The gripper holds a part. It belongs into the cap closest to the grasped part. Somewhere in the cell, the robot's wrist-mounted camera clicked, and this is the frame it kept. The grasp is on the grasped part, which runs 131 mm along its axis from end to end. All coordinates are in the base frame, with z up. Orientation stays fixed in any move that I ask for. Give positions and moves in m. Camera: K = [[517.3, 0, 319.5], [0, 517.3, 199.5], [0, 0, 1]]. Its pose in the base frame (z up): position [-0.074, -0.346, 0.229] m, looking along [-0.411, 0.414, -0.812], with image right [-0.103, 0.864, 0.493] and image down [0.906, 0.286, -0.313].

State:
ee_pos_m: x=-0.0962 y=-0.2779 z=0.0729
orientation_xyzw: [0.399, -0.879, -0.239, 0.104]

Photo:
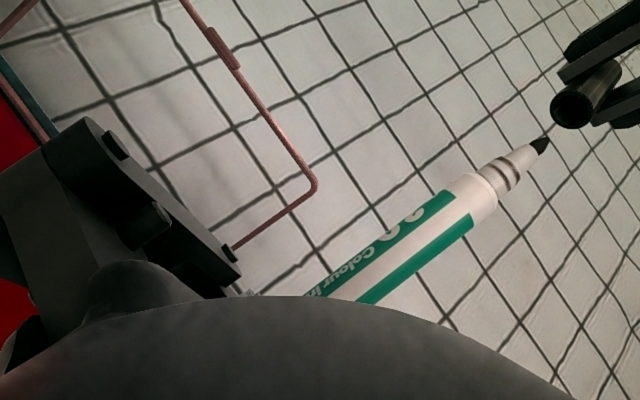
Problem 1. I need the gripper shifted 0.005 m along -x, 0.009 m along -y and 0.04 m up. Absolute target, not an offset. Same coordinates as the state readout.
x=-0.1012 y=-0.2869 z=0.1129

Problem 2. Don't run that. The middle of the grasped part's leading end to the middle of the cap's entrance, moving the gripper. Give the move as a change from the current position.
x=-0.0232 y=0.0213 z=-0.0051
